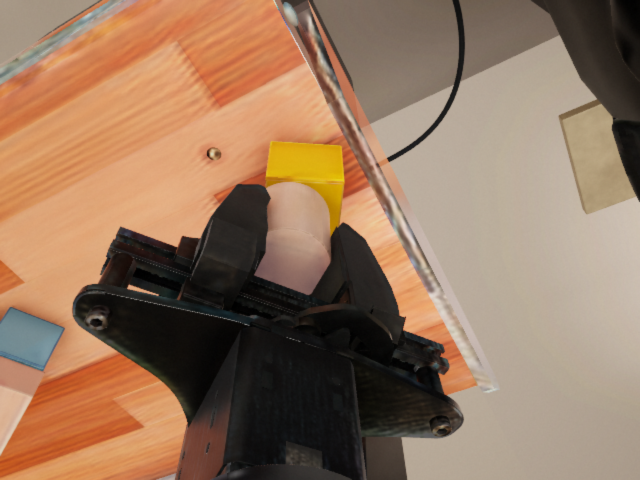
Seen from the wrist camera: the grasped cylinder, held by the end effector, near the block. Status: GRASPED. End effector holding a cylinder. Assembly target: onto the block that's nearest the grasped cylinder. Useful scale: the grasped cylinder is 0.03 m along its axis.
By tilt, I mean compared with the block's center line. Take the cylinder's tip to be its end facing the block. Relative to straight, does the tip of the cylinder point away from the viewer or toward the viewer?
away

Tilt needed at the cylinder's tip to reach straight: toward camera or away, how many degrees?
Toward, 2°

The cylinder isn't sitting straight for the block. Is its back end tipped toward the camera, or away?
Toward

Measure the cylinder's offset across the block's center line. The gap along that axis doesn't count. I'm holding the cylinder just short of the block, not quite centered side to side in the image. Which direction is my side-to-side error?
Leftward.

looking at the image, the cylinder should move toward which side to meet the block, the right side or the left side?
the right side

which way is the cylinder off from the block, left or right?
left

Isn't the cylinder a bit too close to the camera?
Yes
